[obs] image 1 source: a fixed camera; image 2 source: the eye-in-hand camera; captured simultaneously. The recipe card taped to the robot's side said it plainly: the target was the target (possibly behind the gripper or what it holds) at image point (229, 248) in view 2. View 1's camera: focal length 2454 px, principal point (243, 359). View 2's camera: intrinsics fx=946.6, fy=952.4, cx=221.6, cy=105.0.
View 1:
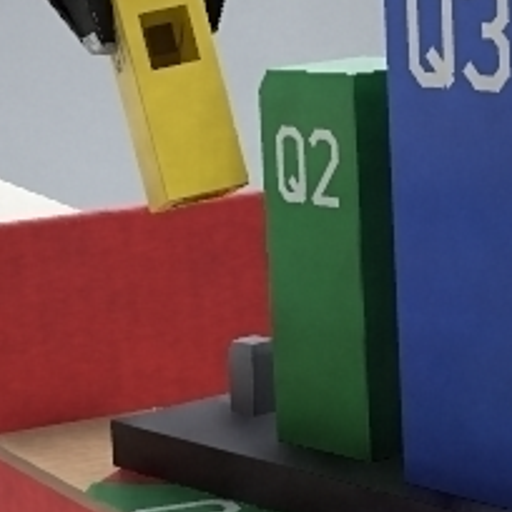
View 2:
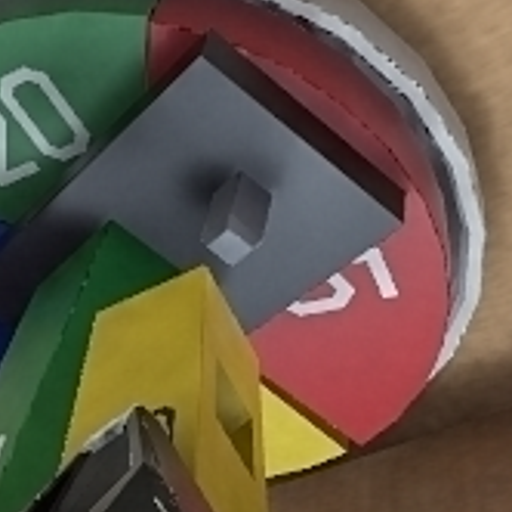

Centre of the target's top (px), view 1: (253, 339)
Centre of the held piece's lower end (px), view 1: (199, 198)
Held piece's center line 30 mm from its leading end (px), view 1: (153, 20)
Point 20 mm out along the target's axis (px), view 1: (246, 219)
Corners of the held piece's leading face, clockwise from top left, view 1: (150, 214), (167, 202), (250, 183), (230, 195)
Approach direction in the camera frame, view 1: [0.06, 0.98, 0.21]
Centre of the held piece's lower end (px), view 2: (178, 336)
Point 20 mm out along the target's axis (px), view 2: (201, 356)
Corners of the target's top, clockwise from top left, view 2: (200, 246), (227, 225), (258, 249), (231, 270)
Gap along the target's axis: 0.024 m
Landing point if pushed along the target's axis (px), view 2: (216, 206)
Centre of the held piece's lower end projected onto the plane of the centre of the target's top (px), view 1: (208, 342)
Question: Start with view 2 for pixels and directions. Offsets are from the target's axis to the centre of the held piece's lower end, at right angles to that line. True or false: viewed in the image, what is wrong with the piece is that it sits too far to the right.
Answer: False
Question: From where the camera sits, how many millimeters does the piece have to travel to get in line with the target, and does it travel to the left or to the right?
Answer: 3 mm, to the right
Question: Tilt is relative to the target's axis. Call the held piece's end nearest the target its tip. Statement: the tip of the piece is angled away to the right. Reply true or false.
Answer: false
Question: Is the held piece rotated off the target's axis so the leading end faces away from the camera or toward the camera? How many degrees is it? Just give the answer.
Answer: Away, 15°
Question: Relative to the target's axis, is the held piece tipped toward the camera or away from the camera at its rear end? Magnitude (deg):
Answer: Toward, 15°
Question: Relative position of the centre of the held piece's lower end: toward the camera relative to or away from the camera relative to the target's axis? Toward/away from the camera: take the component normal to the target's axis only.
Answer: Toward
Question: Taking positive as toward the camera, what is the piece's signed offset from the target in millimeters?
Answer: +7 mm
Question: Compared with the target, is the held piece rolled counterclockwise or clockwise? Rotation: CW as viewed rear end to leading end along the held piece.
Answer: Clockwise
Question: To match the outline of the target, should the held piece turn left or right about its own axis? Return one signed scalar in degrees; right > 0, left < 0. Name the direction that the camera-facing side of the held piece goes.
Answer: -22
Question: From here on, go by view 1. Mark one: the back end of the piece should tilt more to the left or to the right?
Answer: right
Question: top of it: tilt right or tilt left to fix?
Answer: right
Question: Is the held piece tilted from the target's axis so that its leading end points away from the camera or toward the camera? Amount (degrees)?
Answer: Toward, 13°
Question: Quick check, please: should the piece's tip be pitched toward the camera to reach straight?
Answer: No
